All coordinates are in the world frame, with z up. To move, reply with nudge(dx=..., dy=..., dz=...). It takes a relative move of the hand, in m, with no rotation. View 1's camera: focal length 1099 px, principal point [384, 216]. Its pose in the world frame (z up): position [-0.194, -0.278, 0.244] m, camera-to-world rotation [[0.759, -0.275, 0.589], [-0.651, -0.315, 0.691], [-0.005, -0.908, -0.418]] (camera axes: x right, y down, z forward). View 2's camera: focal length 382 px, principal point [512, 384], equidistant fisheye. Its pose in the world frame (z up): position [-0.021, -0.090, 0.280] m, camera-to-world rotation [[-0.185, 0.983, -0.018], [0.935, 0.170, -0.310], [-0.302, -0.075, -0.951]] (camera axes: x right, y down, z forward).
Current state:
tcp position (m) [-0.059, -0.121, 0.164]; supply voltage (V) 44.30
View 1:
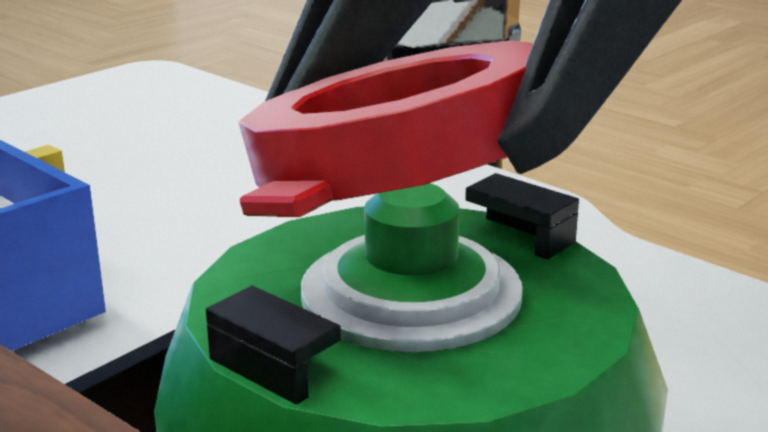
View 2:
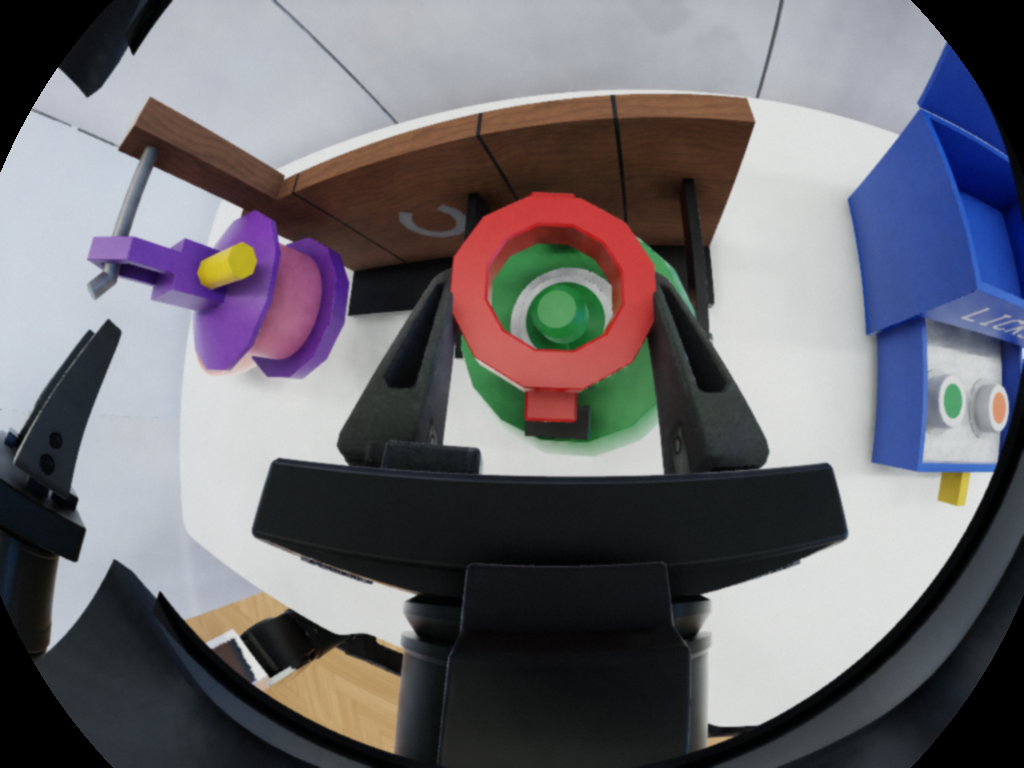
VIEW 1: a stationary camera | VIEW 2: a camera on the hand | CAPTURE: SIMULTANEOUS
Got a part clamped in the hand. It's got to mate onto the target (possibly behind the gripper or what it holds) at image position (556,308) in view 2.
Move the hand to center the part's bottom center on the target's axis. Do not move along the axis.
nudge(dx=0.001, dy=0.000, dz=0.000)
